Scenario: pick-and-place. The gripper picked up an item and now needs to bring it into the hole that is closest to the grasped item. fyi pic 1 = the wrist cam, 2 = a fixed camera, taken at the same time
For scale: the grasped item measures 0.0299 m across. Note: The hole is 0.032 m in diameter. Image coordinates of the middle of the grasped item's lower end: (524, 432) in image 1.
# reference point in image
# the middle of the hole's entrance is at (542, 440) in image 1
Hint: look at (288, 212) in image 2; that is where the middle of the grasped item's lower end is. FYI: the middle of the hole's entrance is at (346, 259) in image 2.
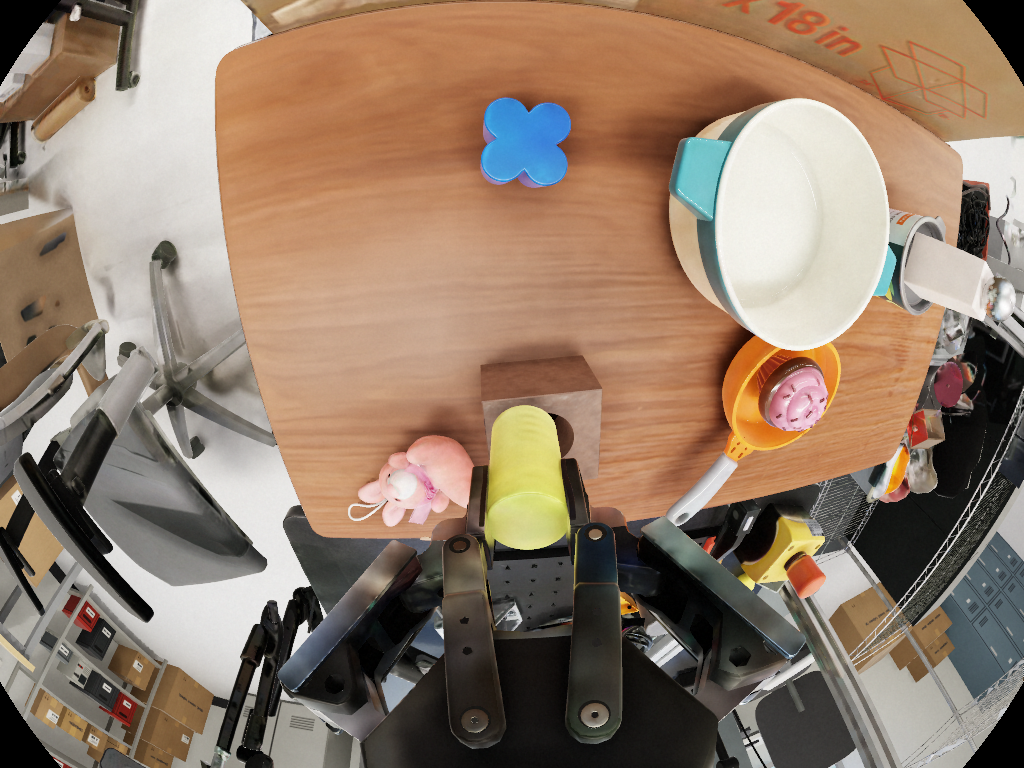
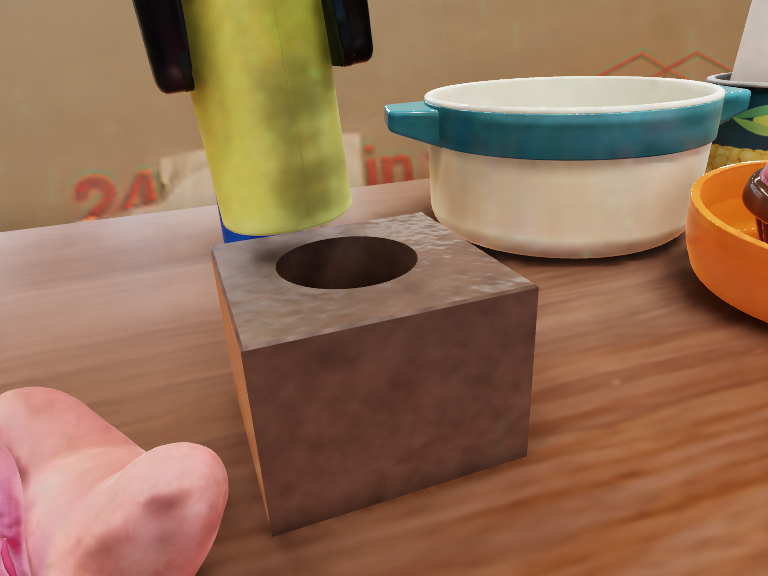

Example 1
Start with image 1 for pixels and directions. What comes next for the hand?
Tilt the item's tail end 4 deg to the right, pivoting on its leading end. Shift the item 8.0 mm to the right and 13.4 mm away from the viewer. Then slide it straight in.
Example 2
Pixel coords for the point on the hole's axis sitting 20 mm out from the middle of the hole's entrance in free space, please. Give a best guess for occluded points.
(548, 464)
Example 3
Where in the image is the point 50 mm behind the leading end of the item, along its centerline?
(527, 508)
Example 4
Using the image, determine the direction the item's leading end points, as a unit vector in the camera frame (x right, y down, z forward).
[0.00, -0.46, 0.89]
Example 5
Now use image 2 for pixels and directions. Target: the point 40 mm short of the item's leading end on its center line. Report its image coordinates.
(251, 25)
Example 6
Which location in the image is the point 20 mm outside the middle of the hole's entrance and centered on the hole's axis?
(340, 172)
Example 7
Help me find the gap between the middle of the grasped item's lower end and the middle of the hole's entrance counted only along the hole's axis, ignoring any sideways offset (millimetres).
9.2 mm
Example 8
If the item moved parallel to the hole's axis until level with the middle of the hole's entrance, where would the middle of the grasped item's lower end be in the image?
(293, 250)
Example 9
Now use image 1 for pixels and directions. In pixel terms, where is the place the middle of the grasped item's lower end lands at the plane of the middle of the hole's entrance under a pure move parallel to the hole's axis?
(522, 421)
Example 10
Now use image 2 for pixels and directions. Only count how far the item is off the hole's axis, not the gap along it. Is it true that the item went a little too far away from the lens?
Yes
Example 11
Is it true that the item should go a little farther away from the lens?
No
